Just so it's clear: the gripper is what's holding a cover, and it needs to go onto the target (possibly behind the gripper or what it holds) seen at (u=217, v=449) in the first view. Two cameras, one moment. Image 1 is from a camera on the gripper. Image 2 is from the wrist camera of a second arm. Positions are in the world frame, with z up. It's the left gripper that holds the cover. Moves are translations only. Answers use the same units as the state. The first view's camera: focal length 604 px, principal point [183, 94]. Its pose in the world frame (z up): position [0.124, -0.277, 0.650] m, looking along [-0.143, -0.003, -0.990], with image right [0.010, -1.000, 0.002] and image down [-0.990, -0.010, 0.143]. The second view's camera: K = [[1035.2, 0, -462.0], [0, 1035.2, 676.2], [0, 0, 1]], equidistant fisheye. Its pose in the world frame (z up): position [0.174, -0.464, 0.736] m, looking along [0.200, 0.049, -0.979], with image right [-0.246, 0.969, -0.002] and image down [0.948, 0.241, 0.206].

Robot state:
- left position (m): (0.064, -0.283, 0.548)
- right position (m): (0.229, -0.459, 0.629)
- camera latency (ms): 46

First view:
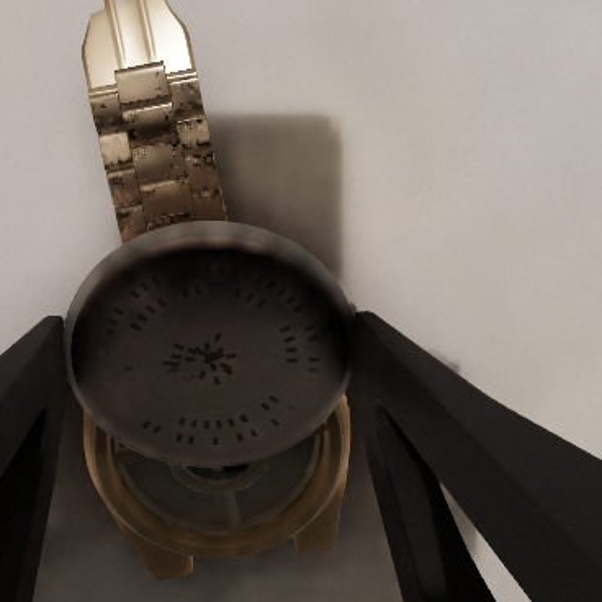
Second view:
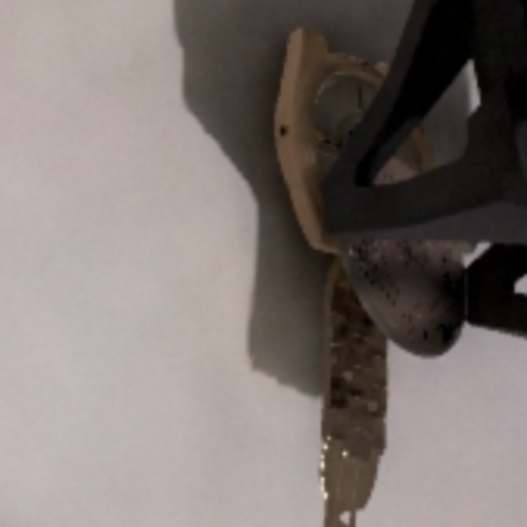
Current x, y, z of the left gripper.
(0.064, -0.283, 0.548)
